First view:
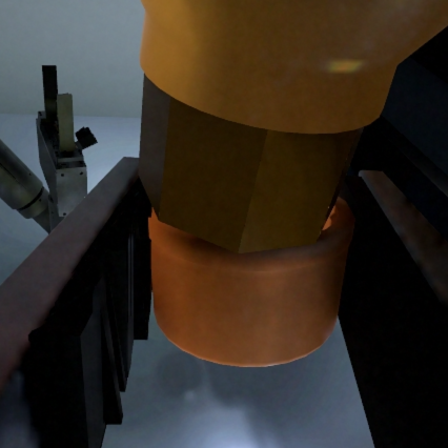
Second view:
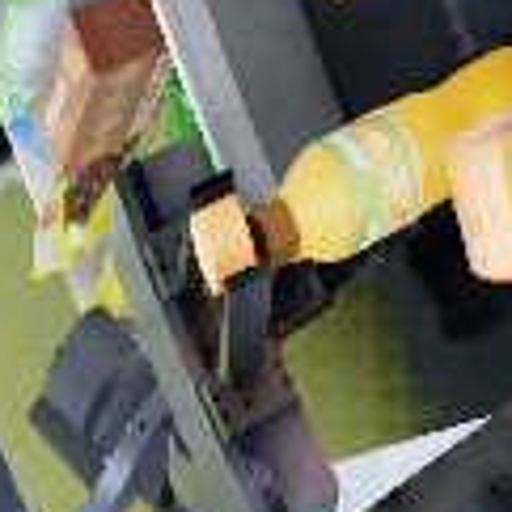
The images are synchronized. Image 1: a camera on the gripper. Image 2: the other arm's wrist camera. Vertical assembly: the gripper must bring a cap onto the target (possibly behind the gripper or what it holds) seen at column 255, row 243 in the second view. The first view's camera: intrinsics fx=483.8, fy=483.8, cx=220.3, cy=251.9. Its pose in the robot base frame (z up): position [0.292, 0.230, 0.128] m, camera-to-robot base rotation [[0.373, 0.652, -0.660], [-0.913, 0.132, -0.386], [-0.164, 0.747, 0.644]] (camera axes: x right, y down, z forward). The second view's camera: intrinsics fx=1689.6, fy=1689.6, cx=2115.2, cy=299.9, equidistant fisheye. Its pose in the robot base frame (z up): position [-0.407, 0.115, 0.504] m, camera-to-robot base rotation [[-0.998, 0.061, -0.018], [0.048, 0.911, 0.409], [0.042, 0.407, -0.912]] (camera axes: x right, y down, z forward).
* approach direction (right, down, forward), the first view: [0.16, -0.75, -0.64]
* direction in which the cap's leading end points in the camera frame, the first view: [0.02, -0.91, -0.42]
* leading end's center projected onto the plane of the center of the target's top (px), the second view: (256, 227)
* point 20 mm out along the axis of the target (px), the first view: (214, 296)
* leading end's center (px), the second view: (243, 235)
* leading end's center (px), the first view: (249, 205)
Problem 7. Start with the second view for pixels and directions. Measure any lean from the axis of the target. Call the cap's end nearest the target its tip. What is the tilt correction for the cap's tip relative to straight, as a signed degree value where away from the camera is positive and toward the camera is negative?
+17.3°
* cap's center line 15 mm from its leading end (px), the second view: (211, 251)
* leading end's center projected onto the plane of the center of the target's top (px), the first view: (259, 165)
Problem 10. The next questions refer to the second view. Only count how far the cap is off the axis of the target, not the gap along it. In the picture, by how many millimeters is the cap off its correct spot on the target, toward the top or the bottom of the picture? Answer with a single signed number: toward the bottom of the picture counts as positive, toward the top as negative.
-4.8 mm
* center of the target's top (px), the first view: (238, 189)
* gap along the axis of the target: 7.0 mm
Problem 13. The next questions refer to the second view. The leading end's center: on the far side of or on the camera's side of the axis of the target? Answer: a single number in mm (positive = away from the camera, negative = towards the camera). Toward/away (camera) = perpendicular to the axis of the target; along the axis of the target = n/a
-5.9
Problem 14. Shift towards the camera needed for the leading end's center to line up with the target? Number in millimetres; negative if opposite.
-5.9
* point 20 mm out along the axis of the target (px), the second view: (218, 265)
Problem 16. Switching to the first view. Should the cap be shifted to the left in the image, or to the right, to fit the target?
It should be shifted to the left.
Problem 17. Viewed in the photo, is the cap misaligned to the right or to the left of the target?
Right
